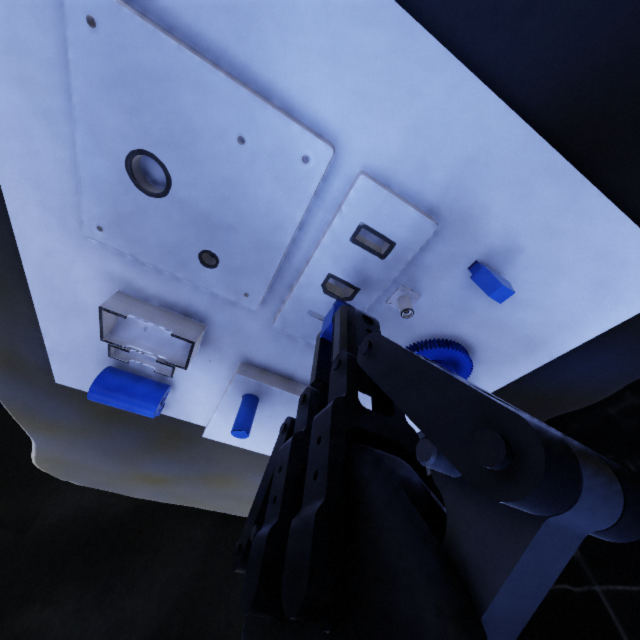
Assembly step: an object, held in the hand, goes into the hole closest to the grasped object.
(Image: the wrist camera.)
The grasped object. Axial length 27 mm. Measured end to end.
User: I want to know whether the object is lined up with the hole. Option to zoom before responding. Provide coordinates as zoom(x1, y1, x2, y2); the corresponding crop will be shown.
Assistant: zoom(290, 250, 390, 350)
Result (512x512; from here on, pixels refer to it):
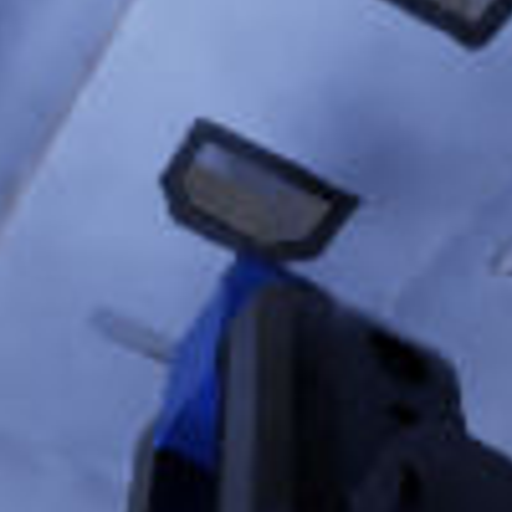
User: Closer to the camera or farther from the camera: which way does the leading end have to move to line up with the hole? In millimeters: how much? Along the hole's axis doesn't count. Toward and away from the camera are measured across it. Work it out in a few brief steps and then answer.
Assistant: Leading end at [287, 302], hole at [250, 201]
Gap along the axis ≈ 16.4 mm
Pushed straight in, it lands at [285, 223]
Its miss has a component of 21.9 px farther from the camera
Scale that way ≈ 6.55 px/mm
Offset = 21.9 / 6.55 = 3.3 mm
Final answer: closer, 3.3 mm
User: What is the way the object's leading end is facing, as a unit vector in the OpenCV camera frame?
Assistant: [0.14, -0.61, 0.78]
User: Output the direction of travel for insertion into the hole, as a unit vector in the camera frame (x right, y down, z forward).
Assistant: [0.07, -0.65, 0.76]
